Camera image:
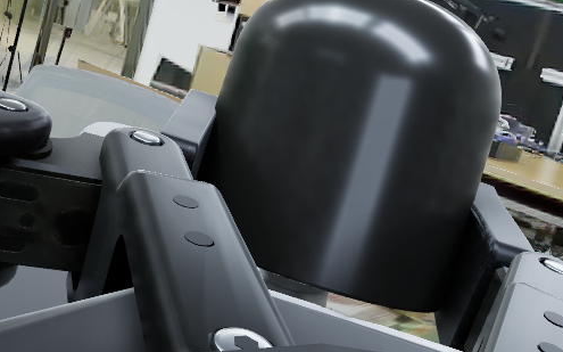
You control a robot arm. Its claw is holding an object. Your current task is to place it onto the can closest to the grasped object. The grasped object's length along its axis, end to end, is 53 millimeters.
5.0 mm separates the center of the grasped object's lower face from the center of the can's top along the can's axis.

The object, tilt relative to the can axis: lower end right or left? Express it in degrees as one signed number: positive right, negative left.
-1
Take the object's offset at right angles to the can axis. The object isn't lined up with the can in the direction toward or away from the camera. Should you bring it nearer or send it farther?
Farther
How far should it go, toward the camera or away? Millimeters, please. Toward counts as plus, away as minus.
-2.8 mm
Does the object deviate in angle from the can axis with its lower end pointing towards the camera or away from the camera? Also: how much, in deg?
towards, 8°
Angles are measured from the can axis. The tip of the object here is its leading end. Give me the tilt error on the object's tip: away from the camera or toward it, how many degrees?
Toward the camera, 8°
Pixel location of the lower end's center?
(307, 261)
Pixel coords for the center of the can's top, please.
(288, 277)
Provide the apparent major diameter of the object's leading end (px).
278 px
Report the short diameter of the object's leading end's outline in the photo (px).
39 px
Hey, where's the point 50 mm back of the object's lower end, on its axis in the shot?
(386, 14)
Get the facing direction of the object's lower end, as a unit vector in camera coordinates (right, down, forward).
[-0.30, 0.95, 0.01]
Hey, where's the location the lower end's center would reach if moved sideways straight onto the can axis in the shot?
(295, 254)
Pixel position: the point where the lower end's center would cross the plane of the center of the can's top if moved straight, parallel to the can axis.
(300, 286)
